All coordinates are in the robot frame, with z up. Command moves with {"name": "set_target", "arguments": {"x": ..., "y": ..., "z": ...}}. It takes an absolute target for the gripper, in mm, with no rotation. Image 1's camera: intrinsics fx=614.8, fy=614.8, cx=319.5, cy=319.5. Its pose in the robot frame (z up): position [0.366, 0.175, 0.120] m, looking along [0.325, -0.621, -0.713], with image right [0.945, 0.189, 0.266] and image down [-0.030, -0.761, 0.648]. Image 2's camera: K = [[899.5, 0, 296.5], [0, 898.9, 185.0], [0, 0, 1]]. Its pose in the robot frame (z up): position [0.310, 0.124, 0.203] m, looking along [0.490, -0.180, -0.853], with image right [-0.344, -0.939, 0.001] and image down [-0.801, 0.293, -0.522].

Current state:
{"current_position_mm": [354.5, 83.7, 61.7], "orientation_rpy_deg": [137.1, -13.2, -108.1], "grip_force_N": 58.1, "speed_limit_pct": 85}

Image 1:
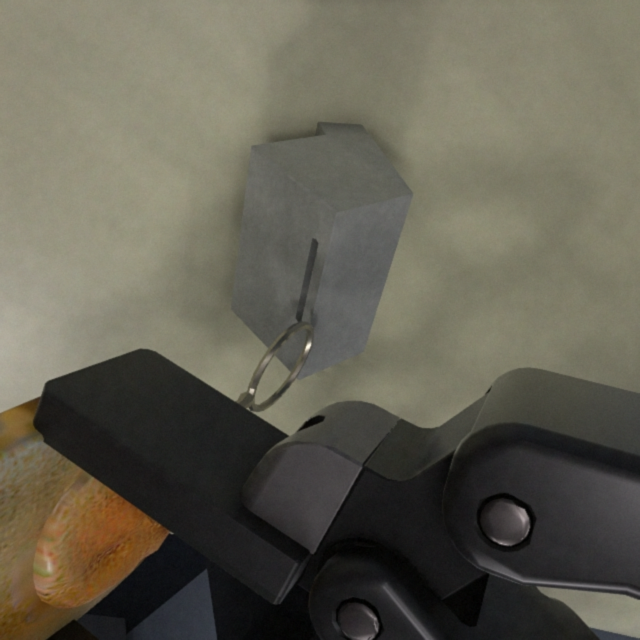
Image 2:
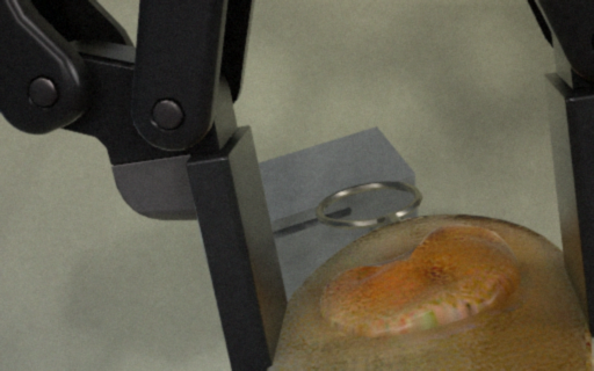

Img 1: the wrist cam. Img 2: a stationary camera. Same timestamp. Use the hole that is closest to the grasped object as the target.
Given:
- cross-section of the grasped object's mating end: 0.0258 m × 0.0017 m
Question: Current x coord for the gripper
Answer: 354.5 mm
